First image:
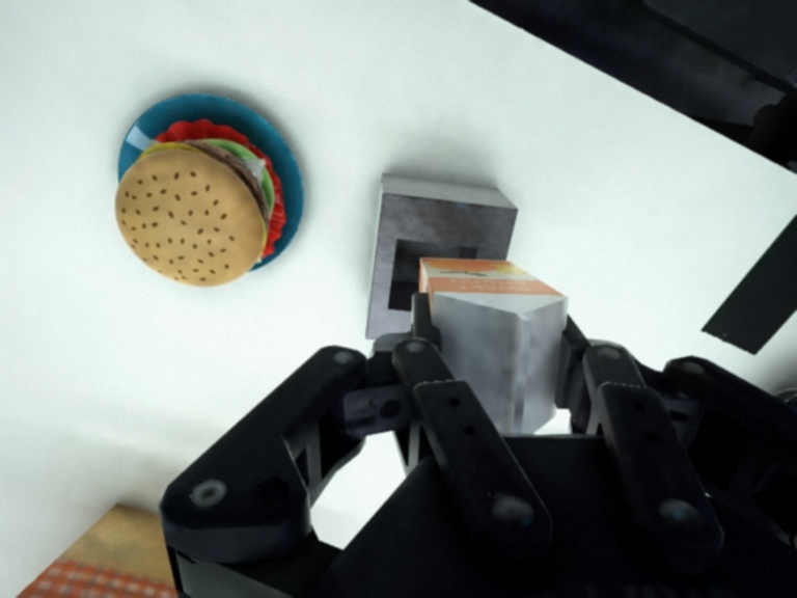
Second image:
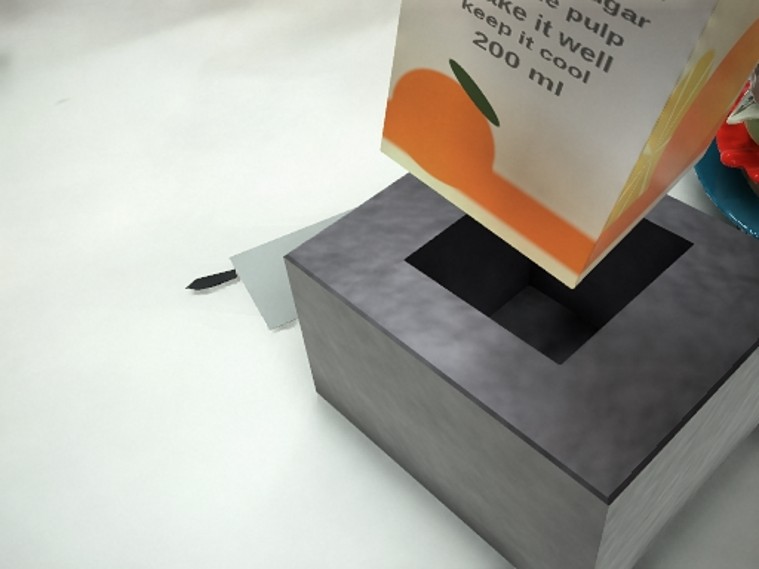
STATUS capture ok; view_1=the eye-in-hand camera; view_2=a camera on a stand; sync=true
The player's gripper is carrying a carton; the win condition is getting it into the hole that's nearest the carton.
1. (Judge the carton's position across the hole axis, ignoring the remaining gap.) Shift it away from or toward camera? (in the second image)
Away
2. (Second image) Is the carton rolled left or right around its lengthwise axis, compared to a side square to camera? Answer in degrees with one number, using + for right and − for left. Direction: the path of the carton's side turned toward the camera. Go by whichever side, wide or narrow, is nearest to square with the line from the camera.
-20
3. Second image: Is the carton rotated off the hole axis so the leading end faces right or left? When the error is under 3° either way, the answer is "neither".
left
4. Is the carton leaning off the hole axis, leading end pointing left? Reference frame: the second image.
yes
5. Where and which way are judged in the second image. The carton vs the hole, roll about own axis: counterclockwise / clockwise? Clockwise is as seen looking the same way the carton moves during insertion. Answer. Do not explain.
counterclockwise
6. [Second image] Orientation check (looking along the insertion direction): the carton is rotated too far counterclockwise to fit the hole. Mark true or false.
True
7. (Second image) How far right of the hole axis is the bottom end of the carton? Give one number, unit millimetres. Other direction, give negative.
-2
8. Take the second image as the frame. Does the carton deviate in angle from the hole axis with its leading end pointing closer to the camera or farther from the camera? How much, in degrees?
farther, 5°
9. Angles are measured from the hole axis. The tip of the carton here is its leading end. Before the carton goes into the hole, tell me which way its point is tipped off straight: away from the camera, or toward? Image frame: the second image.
Away
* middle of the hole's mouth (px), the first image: (431, 279)
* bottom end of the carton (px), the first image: (462, 299)
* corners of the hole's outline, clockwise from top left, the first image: (396, 238), (478, 248), (463, 316), (387, 309)
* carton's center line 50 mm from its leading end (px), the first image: (481, 329)
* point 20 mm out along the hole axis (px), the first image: (435, 296)
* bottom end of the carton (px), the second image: (545, 153)
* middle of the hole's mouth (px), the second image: (547, 252)
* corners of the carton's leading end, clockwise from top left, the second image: (378, 150), (524, 46), (702, 157), (572, 290)
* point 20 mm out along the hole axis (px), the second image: (553, 172)
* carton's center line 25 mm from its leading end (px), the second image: (596, 22)
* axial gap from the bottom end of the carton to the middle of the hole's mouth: 33 mm
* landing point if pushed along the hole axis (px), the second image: (535, 292)
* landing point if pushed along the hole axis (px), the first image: (452, 271)
